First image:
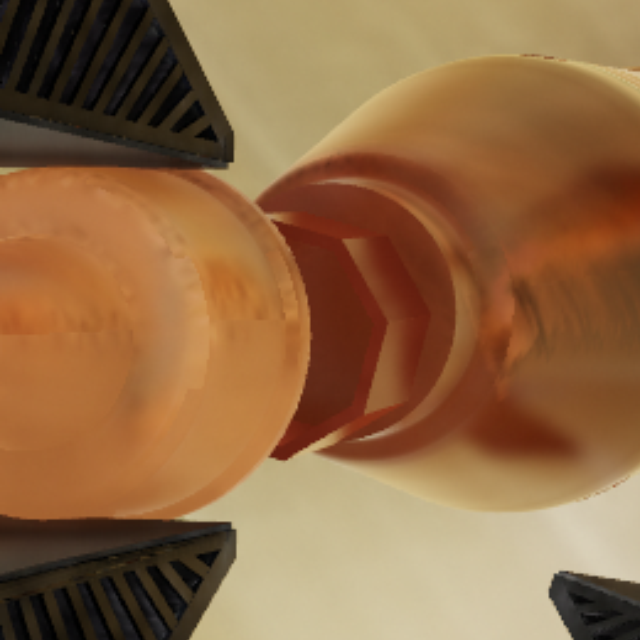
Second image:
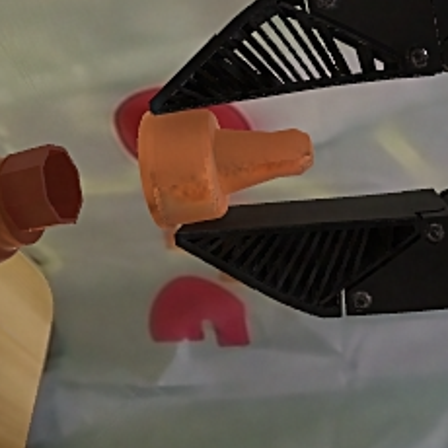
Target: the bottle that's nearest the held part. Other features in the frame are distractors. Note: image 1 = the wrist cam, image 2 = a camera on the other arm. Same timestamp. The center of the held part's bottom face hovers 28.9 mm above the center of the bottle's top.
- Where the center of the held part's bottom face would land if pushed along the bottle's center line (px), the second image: [64, 190]
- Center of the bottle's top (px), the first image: [267, 337]
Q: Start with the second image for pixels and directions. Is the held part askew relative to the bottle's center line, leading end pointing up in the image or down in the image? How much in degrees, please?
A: Up, 4 degrees
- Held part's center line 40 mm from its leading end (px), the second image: [303, 152]
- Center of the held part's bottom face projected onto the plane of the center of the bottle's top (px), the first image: [266, 318]
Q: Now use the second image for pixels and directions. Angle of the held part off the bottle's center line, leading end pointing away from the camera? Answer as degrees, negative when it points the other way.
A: -2
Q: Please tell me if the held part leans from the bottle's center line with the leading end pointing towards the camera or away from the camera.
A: Towards
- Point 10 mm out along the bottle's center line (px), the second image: [93, 177]
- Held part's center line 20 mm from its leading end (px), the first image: [19, 341]
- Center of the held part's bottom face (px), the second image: [156, 171]
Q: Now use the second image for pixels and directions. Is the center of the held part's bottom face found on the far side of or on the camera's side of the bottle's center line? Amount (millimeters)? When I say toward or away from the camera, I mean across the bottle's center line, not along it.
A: Far side, 0.4 mm
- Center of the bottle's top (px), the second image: [62, 184]
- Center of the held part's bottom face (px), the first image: [138, 339]
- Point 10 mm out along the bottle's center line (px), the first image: [227, 345]
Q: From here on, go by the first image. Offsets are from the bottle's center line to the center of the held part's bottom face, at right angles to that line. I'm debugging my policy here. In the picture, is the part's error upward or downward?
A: Upward
